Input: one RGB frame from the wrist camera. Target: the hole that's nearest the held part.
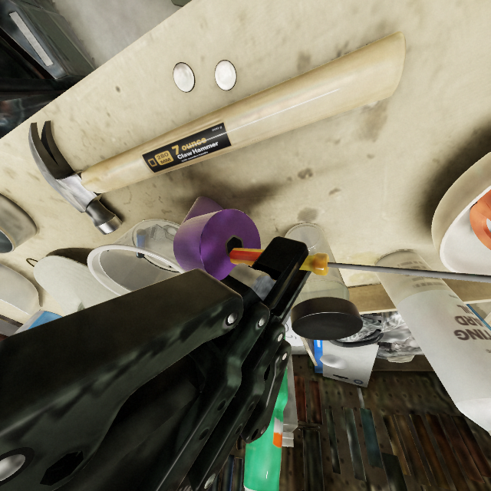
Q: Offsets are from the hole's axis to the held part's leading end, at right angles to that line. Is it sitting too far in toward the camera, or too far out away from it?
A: Too far in toward the camera
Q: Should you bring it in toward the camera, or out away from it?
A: Out away from it
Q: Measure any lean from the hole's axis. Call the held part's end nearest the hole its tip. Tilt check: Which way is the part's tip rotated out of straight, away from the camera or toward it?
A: The tip is rotated 14° toward the camera.
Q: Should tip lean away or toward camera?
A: away
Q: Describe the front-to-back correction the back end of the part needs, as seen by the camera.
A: Leaning toward the camera
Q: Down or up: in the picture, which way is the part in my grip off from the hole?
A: down
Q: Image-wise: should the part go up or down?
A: Up
